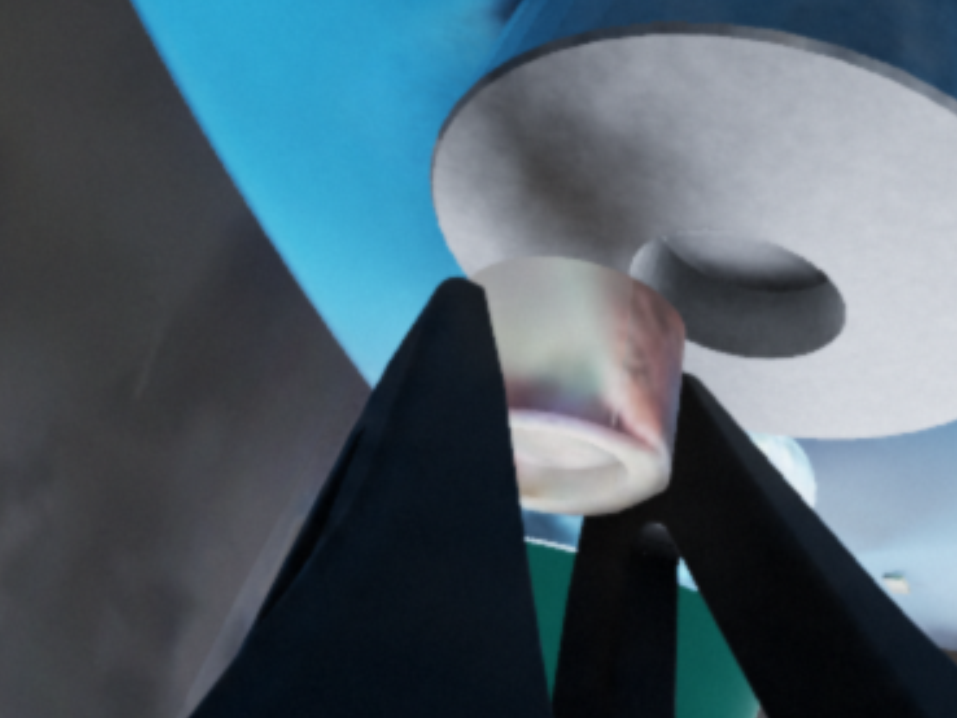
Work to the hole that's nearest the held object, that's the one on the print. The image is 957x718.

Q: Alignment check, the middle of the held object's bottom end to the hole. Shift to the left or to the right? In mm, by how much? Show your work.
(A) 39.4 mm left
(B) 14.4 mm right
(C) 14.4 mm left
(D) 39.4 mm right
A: Leading end at [571, 325], hole at [734, 301]
Gap along the axis ≈ 8.3 mm
Pushed straight in, it lands at [598, 257]
Its miss has a component of 143.3 px to the left
Scale that way ≈ 9.95 px/mm
Offset = 143.3 / 9.95 = 14.4 mm
Answer: B
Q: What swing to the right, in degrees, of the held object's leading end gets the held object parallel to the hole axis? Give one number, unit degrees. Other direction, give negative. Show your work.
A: Leading end at [571, 325]
10 mm back along its center line: [553, 420]
If it were straight, that would be at [533, 418]
The difference has a component of 19.7 px to the right
At about 11.22 px/mm, that's 19.7 / 11.22 = 1.8 mm
Its rear end leans asin(1.8 / 10) = 10° that way, so its leading end points to the left
Answer: 10
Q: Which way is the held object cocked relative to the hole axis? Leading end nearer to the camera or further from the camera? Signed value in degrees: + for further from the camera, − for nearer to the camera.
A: 4
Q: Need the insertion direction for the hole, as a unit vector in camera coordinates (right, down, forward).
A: [0.33, -0.75, 0.57]
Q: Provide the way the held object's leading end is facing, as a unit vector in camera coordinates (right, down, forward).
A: [0.16, -0.75, 0.65]
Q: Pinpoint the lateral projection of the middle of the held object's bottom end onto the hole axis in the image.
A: [714, 373]
